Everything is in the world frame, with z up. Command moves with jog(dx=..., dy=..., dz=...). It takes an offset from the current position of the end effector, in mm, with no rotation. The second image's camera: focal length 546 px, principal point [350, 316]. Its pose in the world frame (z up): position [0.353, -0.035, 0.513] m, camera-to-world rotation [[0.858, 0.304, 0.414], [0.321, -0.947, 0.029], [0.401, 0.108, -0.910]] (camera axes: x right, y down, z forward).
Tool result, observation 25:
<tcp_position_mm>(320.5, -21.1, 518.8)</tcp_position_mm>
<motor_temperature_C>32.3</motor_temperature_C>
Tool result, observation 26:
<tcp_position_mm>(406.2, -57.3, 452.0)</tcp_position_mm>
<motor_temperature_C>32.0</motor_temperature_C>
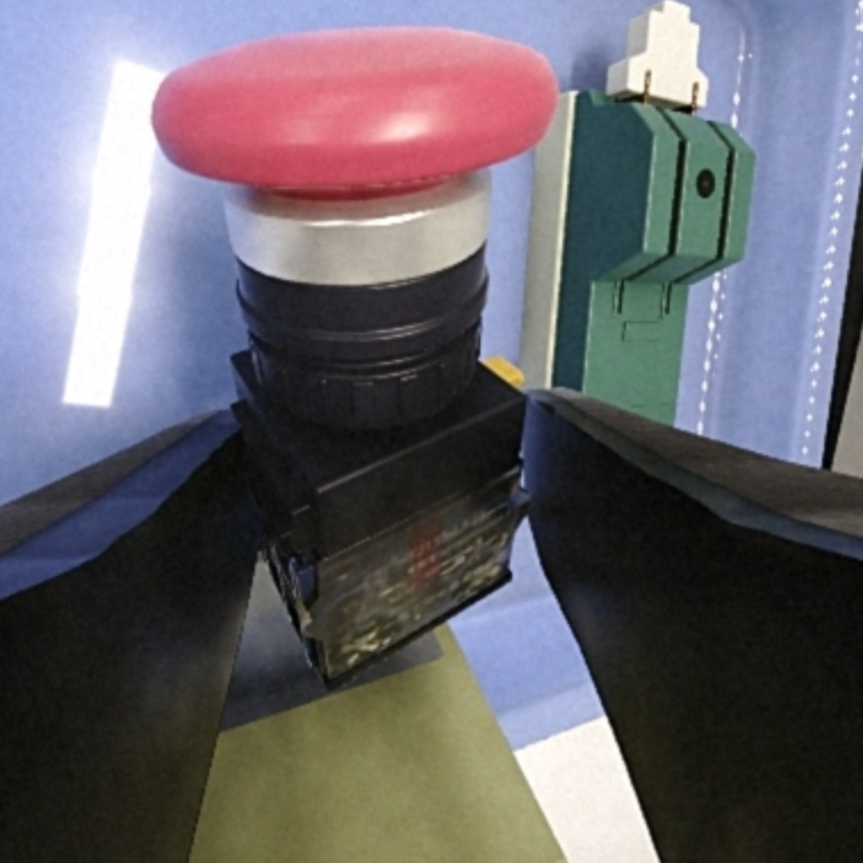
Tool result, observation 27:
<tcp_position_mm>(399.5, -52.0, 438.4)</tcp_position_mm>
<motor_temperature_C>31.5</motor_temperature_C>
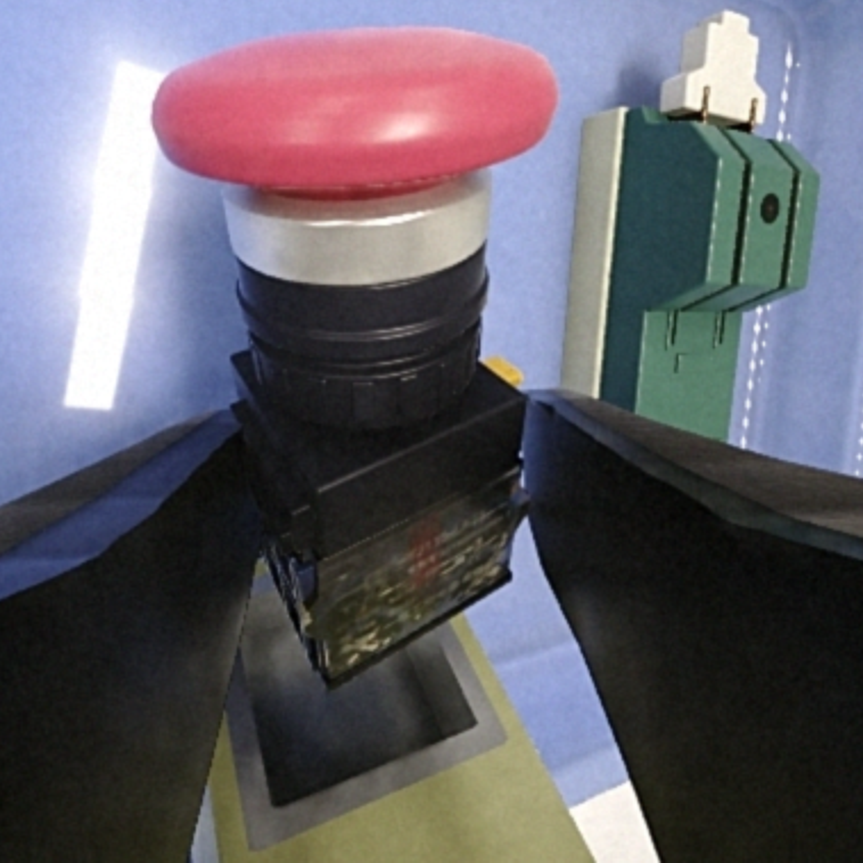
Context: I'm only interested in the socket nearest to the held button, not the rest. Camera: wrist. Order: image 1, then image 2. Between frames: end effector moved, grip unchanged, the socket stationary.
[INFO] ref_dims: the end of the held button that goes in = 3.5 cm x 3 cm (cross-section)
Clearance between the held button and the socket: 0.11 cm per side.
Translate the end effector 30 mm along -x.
jog(dx=-30.0, dy=0.0, dz=0.0)
